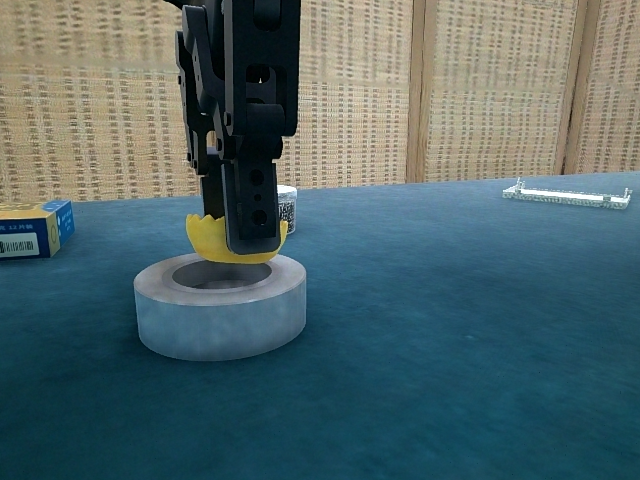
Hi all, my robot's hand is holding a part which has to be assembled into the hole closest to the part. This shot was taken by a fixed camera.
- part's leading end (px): x=235, y=261
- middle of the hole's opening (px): x=223, y=272
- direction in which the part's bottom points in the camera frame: [-0.06, 1.00, 0.00]
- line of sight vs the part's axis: 86°
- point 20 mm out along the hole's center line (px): x=221, y=231
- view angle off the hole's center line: 72°
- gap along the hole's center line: 6 mm
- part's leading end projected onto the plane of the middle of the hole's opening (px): x=236, y=272
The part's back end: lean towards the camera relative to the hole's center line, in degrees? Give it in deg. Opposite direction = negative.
-13
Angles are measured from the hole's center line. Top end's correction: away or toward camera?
toward
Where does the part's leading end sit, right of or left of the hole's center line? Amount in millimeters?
right, 6 mm
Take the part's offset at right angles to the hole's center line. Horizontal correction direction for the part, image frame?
left
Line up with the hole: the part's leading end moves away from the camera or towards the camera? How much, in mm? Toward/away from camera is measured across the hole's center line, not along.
away, 2 mm
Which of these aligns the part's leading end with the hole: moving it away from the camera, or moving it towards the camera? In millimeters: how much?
away, 2 mm
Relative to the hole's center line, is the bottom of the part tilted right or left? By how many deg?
left, 6°
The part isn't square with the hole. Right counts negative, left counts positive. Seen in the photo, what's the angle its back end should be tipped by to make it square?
6°
